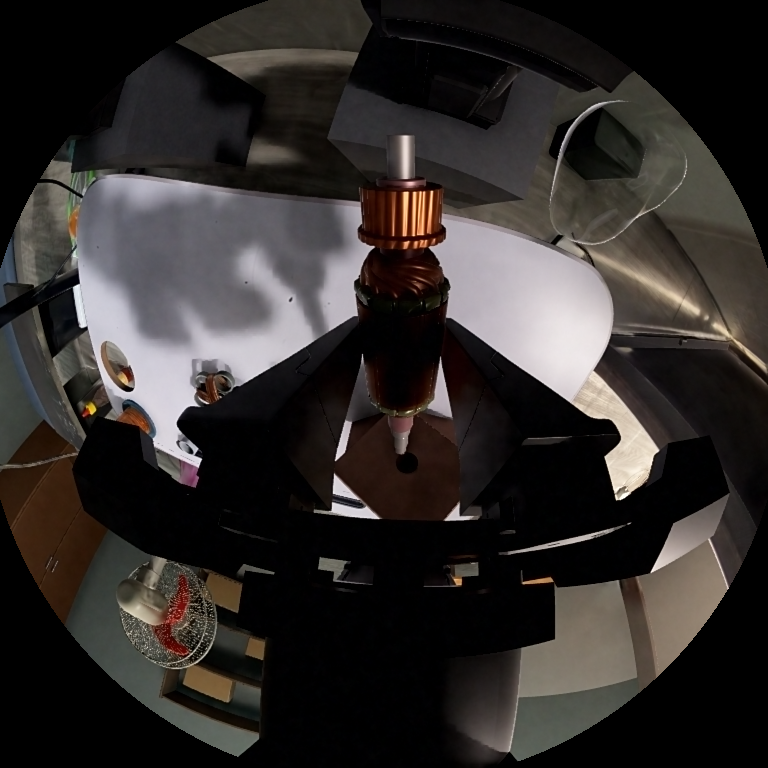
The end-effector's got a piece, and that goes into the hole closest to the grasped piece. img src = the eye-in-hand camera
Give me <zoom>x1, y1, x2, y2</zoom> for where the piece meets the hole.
<zoom>350, 430, 450, 530</zoom>
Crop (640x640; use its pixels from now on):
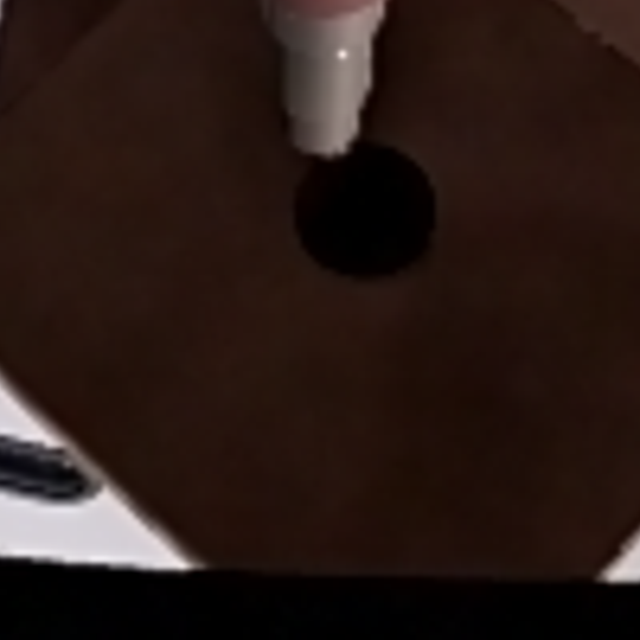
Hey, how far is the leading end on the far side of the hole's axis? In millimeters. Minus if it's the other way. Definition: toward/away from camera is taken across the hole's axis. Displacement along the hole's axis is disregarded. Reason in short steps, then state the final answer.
Leading end at (320, 124), hole at (364, 209)
Gap along the axis ≈ 3.2 mm
Pushed straight in, it lands at (320, 134)
Its miss has a component of 75.3 px further from the camera
Scale that way ≈ 8.96 px/mm
Offset = 75.3 / 8.96 = 8.4 mm
Answer: 8.4
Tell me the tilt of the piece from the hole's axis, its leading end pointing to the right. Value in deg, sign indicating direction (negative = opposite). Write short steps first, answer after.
Leading end at (320, 124)
20 mm back along its center line: (322, 28)
If it were straight, that would be at (317, 47)
The difference has a component of 5.4 px to the right
At about 10.68 px/mm, that's 5.4 / 10.68 = 0.5 mm
Its rear end leans asin(0.5 / 20) = 1° that way, so its leading end points to the left
Answer: -1
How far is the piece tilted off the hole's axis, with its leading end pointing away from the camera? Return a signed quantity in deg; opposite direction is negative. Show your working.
If it were straight, the piece would be seen about 21° from end-on
It's seen about 27° from end-on
Its rear end leans 27 - 21 = 6° further from the camera, so its leading end points nearer to the camera
Answer: -6
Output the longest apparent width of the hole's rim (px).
143 px
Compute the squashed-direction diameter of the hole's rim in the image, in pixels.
133 px
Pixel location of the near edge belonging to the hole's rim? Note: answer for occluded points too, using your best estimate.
(365, 277)
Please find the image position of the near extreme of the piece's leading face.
(320, 158)
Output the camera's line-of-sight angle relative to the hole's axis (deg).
18°
